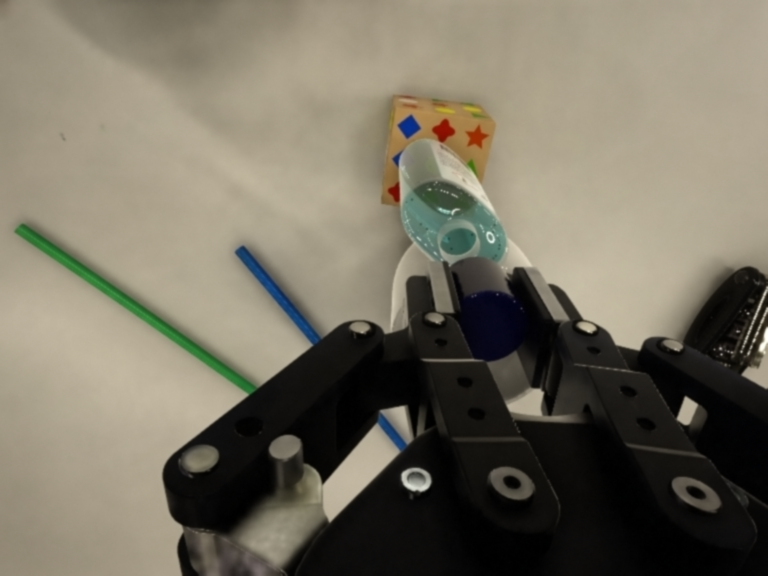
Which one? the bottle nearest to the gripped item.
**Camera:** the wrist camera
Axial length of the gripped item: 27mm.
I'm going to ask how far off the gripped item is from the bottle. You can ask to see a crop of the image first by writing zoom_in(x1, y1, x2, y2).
zoom_in(390, 190, 550, 350)
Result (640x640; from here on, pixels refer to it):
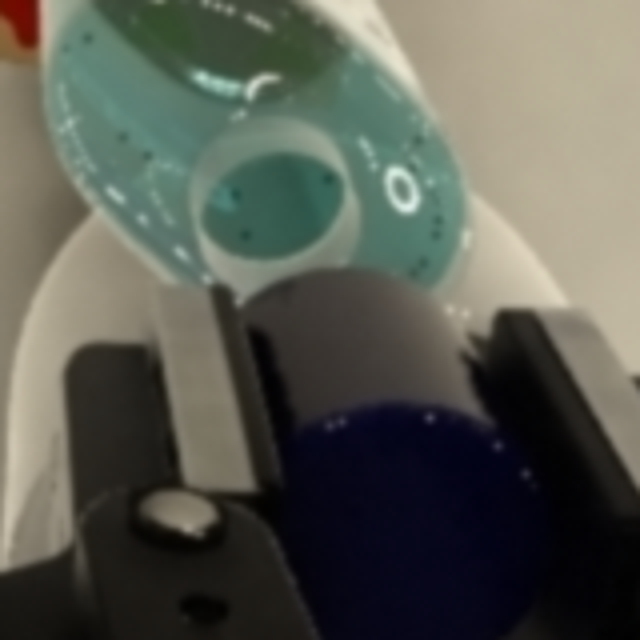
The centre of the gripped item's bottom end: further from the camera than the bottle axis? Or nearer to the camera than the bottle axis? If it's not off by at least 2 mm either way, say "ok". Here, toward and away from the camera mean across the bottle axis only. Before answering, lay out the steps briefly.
Leading end at [333, 394], bottle at [270, 190]
Gap along the axis ≈ 32.3 mm
Pushed straight on, it lands at [286, 245]
Its miss has a component of 56.7 px further from the camera
Scale that way ≈ 9.36 px/mm
Offset = 56.7 / 9.36 = 6.1 mm
Answer: further
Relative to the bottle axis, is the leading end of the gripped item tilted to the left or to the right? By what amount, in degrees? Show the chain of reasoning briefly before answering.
Leading end at [333, 394]
20 mm back along its center line: [373, 512]
If it were straight, that would be at [370, 513]
The difference has a component of 3.3 px to the right
At about 13.35 px/mm, that's 3.3 / 13.35 = 0.2 mm
Its back end leans asin(0.2 / 20) = 1° that way, so its leading end points to the left
Answer: 1° left
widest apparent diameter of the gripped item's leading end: 286 px
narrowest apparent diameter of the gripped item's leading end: 248 px
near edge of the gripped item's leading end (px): [294, 271]
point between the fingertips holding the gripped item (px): [338, 409]
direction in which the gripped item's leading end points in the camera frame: [0.00, -0.45, 0.89]
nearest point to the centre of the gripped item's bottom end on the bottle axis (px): [314, 332]
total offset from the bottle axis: 6.1 mm
